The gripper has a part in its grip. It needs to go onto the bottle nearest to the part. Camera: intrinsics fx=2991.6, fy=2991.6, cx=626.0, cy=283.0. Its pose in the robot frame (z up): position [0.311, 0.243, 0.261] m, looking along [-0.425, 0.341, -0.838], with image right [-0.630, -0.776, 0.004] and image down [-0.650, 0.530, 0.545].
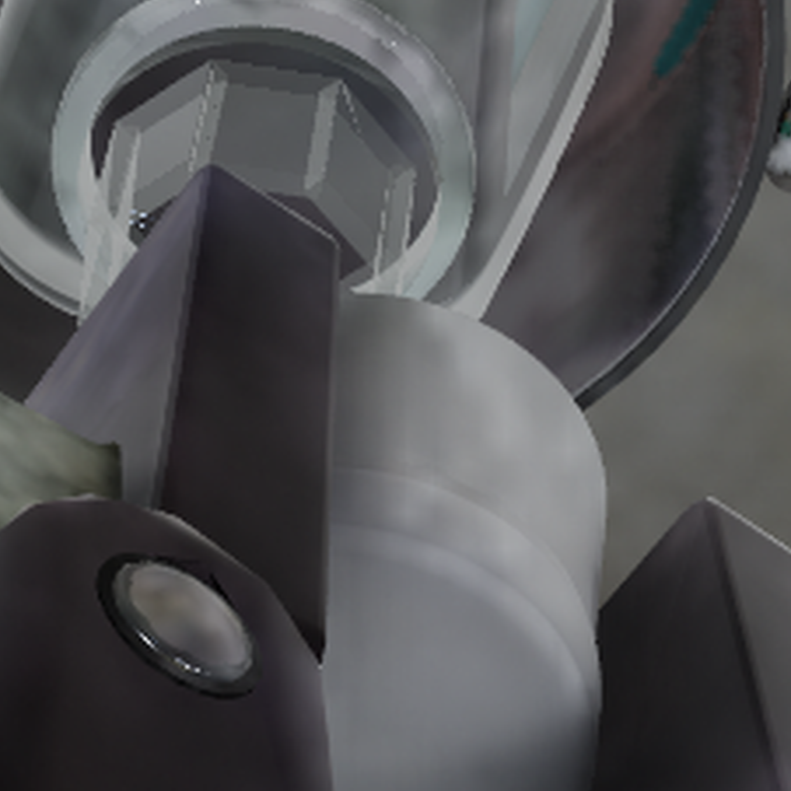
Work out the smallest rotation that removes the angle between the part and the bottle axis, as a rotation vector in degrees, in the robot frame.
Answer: [1, -1, 0]
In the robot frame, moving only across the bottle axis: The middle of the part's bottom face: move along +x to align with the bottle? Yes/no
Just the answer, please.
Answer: yes
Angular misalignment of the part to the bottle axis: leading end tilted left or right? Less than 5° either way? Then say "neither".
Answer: neither
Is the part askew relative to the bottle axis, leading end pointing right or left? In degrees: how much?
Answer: right, 1°
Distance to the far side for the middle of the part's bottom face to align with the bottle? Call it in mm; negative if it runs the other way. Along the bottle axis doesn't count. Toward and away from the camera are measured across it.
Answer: 4
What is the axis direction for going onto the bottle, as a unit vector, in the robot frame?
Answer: [0.00, 0.00, -1.00]
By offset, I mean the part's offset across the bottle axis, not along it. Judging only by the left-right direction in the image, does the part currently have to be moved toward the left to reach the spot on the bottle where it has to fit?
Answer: Yes
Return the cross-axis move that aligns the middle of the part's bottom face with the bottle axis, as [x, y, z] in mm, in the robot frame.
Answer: [3.3, 8.0, 0.0]
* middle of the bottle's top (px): (239, 300)
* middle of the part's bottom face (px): (365, 491)
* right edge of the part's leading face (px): (603, 529)
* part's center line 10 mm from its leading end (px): (344, 623)
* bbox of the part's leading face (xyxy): [123, 289, 606, 677]
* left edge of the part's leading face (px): (124, 453)
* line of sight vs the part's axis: 37°
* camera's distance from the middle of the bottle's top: 16.3 cm
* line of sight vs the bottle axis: 34°
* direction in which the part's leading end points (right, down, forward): [0.02, -0.54, 0.84]
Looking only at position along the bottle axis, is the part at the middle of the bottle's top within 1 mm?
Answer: no
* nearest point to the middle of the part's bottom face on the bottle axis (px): (195, 532)
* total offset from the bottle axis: 9 mm
